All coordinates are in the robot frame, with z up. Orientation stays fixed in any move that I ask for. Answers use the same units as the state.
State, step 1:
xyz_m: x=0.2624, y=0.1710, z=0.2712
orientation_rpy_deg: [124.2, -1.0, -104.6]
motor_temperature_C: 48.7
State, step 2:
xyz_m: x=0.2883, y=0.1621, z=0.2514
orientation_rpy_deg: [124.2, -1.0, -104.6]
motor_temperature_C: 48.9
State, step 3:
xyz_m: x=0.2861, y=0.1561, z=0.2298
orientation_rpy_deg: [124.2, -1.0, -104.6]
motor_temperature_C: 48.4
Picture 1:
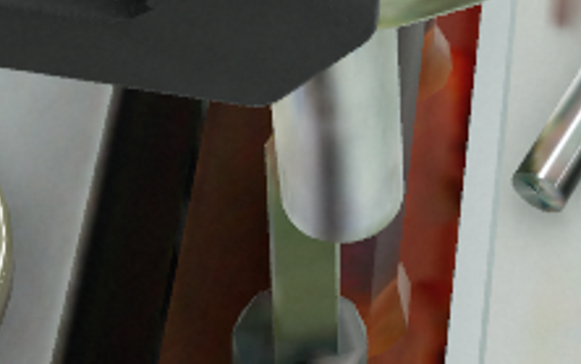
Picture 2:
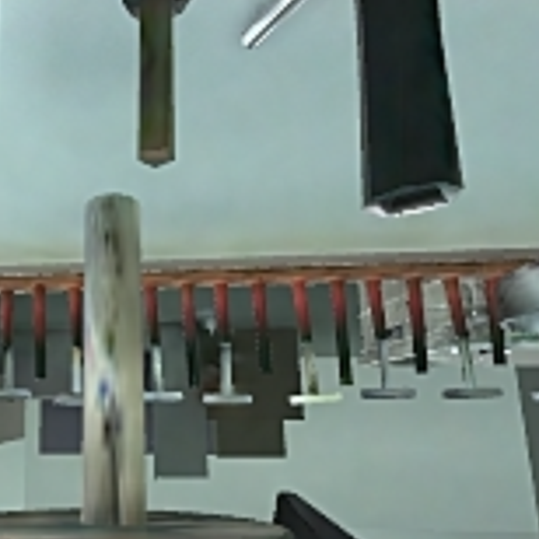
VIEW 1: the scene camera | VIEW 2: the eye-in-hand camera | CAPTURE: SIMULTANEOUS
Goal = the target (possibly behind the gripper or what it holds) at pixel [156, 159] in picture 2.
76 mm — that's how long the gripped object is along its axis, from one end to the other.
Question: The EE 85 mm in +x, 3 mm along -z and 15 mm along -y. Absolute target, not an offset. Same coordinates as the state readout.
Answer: x=0.3711, y=0.1411, z=0.2268
